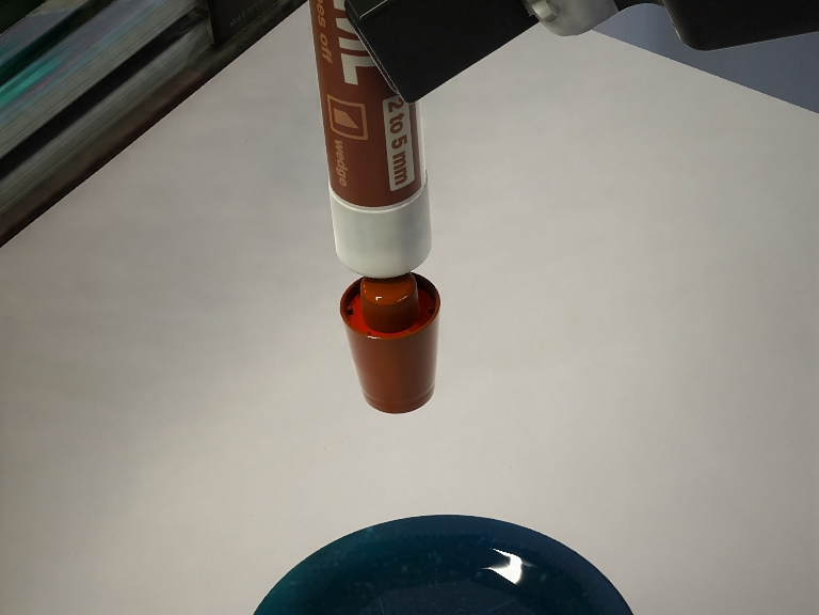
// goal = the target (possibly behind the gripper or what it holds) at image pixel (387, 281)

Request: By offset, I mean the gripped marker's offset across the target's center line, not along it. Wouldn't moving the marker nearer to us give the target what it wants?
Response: Yes
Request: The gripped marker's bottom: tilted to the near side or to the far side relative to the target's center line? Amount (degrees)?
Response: far side, 1°
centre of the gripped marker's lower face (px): [384, 245]
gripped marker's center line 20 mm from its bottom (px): [376, 164]
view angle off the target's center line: 47°
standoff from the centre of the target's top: 1.4 mm
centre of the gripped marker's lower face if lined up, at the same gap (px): [387, 276]
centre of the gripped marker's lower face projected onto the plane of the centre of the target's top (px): [384, 251]
